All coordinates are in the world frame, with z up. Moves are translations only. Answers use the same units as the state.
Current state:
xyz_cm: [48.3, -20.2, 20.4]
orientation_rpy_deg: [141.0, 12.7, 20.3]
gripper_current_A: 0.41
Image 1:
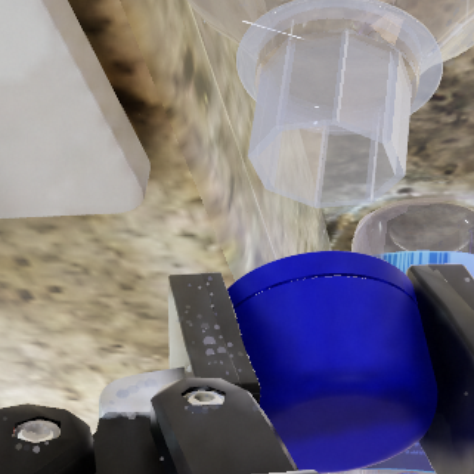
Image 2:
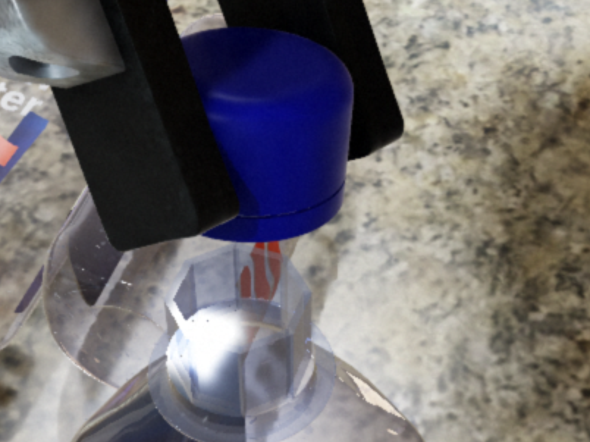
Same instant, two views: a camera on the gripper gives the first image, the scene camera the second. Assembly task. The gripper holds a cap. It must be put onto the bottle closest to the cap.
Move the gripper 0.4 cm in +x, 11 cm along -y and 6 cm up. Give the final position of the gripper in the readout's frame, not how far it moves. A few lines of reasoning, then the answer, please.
Now at [48.3, -20.2, 20.4]
Move by [0.4, -11.0, 6.0]
x: 48.3 + 0.4 = 48.7
y: -20.2 - 11.0 = -31.2
z: 20.4 + 6.0 = 26.4
Final answer: [48.7, -31.2, 26.4]

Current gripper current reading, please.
0.41 A

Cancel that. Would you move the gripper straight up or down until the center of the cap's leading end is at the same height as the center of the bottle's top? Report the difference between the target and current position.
[0.0, 0.0, -2.4]
